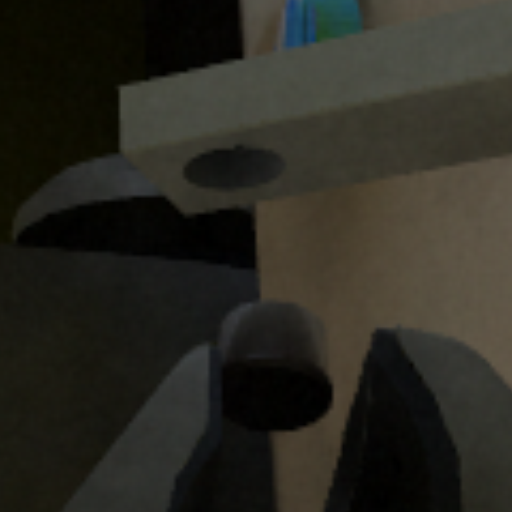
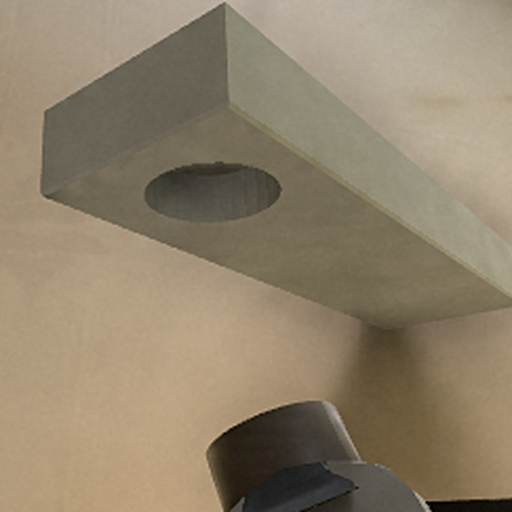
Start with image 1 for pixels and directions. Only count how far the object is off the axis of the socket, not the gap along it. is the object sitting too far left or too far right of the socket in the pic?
too far right
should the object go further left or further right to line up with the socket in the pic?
further left
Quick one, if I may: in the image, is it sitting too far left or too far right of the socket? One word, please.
right
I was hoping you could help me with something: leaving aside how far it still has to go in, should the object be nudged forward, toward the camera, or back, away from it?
back
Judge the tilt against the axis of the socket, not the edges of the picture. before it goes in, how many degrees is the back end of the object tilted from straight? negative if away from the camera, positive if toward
+22°
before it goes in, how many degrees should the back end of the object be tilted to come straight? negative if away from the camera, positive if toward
-22°
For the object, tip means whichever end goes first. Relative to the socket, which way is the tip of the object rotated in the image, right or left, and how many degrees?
Right, 6 degrees
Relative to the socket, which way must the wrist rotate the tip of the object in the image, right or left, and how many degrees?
Left, 6 degrees
